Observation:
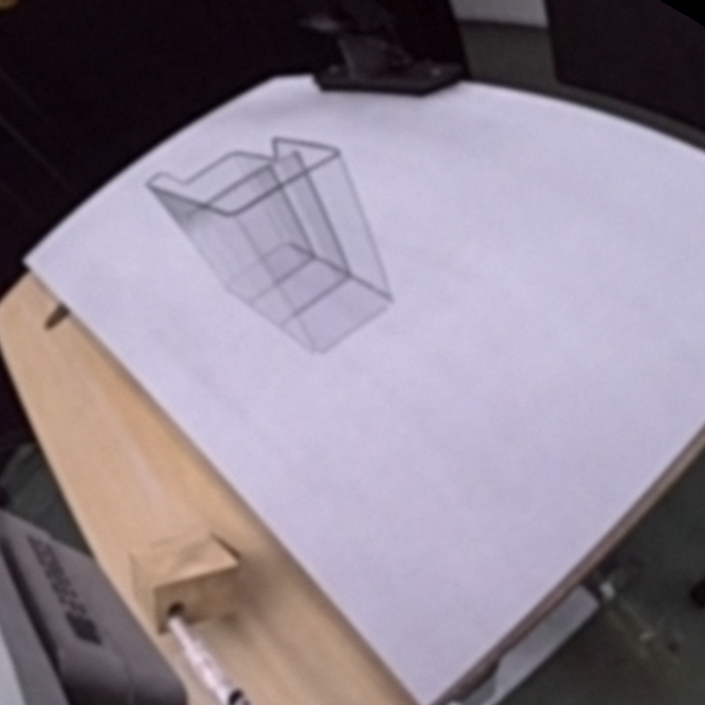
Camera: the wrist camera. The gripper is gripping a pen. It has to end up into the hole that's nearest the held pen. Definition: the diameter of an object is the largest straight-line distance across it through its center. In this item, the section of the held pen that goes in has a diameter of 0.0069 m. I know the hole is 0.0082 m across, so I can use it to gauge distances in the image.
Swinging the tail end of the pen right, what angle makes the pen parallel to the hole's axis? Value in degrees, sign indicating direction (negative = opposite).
-2
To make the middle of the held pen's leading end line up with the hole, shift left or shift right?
right
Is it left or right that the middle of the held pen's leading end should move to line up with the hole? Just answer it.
right
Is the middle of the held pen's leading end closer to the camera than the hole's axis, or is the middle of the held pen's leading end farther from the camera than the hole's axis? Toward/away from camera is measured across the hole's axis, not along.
farther
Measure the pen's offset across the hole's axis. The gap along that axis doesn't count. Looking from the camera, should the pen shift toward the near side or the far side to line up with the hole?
Near side
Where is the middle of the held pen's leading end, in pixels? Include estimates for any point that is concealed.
[172, 619]
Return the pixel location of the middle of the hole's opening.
[176, 610]
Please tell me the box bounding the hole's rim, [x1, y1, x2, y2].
[167, 602, 185, 618]
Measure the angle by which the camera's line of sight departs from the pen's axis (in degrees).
43°
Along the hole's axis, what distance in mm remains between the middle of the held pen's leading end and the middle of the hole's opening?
1.1 mm
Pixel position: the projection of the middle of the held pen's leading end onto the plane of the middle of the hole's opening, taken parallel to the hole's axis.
[171, 618]
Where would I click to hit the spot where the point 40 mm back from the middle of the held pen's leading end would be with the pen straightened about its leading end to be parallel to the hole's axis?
[213, 681]
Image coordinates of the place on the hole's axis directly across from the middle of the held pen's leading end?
[177, 611]
